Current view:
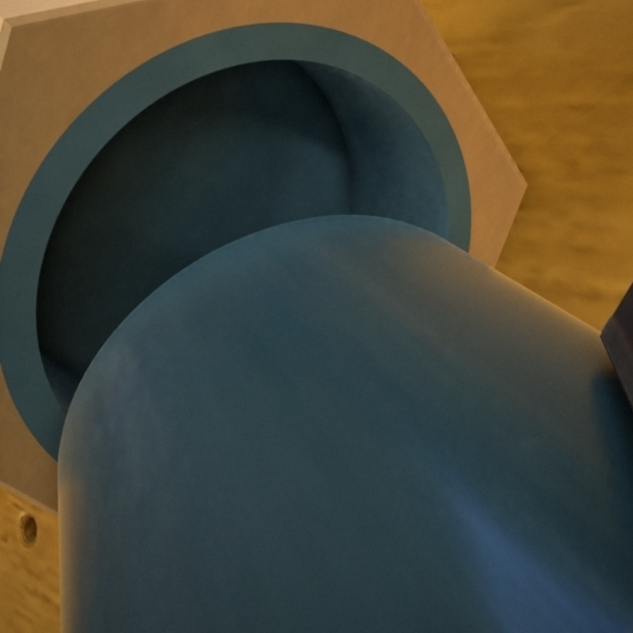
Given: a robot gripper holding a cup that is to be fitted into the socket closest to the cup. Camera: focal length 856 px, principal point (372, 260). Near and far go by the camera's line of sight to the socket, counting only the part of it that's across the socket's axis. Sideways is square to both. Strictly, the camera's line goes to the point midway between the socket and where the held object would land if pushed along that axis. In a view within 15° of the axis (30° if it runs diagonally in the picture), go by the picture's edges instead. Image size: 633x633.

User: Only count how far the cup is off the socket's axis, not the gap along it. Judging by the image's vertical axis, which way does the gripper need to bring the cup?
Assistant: Up
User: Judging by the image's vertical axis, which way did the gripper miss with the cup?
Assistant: Down
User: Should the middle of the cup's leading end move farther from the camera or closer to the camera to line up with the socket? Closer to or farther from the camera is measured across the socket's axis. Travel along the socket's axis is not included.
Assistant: farther
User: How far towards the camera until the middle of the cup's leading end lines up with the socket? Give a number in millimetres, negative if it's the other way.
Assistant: -2
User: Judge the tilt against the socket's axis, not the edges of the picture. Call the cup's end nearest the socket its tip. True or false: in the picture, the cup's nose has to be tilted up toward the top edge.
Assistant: False
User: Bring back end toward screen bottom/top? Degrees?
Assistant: Toward screen top, 9°
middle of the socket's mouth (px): (270, 286)
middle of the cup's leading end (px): (297, 414)
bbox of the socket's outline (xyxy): [35, 60, 448, 481]
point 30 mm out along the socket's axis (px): (387, 384)
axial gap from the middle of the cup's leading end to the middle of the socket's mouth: 24 mm
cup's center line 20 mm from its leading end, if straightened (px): (391, 511)
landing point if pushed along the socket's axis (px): (215, 330)
